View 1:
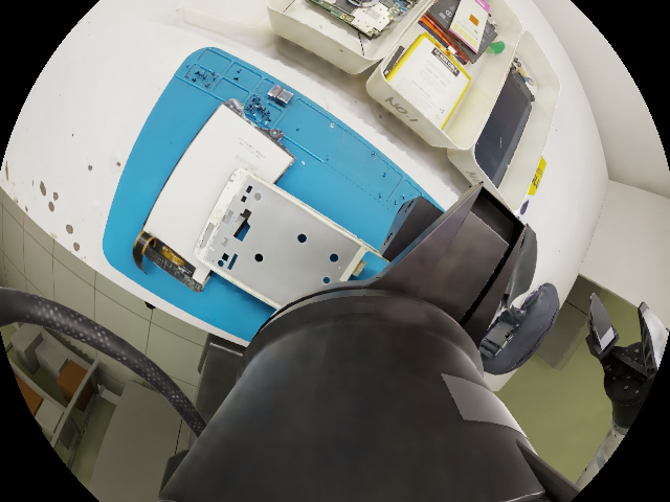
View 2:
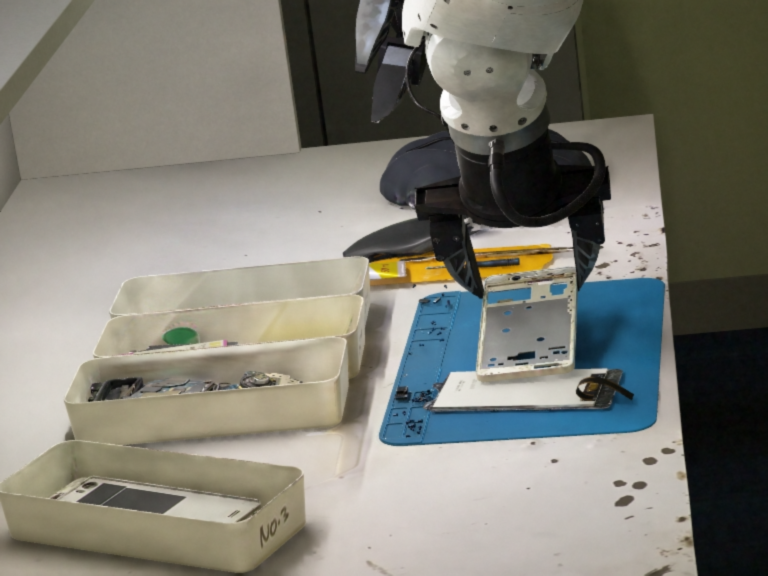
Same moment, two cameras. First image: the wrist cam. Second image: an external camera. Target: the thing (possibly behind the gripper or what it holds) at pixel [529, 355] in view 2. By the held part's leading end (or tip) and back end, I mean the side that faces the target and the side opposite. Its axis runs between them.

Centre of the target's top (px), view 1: (288, 246)
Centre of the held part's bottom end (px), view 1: (301, 264)
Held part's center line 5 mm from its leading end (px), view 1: (301, 266)
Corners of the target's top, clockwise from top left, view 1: (200, 39), (471, 238), (359, 378), (98, 258)
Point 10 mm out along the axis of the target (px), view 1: (288, 251)
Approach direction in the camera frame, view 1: [-0.22, -0.34, 0.91]
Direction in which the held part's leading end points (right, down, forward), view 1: [-0.10, -0.22, 0.97]
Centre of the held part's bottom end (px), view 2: (529, 325)
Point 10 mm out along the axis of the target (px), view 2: (528, 343)
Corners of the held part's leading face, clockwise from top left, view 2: (486, 282), (578, 271), (575, 372), (476, 383)
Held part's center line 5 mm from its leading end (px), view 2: (528, 320)
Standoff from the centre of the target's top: 20.7 mm
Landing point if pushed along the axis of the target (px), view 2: (531, 350)
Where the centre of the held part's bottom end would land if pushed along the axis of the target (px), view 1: (299, 254)
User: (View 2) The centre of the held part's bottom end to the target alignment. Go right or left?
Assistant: Left
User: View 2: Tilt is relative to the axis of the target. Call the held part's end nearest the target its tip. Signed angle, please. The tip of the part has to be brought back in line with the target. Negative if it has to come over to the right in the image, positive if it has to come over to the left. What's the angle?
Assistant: 3°
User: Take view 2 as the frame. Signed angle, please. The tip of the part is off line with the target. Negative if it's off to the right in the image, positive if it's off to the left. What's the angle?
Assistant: -3°
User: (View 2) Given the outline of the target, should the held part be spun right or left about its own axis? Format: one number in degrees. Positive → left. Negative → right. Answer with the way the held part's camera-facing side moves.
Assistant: 1
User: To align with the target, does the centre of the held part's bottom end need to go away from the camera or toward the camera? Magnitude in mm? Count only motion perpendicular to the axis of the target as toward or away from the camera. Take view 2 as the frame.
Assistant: Toward, 10.3 mm
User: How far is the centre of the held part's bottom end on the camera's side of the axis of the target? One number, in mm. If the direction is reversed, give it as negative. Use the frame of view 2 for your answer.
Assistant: -10.3
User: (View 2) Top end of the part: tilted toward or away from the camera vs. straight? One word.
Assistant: toward
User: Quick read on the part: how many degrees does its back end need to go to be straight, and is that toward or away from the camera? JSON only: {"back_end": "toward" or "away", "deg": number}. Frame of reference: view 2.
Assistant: {"back_end": "away", "deg": 10}
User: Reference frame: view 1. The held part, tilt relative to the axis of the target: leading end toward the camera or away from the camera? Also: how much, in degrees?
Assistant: Away, 8 degrees
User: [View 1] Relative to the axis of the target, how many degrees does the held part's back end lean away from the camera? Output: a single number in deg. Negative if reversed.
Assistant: -8
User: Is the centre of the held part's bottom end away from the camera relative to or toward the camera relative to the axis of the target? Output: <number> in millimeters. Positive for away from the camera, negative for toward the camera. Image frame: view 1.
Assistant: 7.7
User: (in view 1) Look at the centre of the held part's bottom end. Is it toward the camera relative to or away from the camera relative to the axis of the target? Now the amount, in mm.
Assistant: Away, 7.7 mm
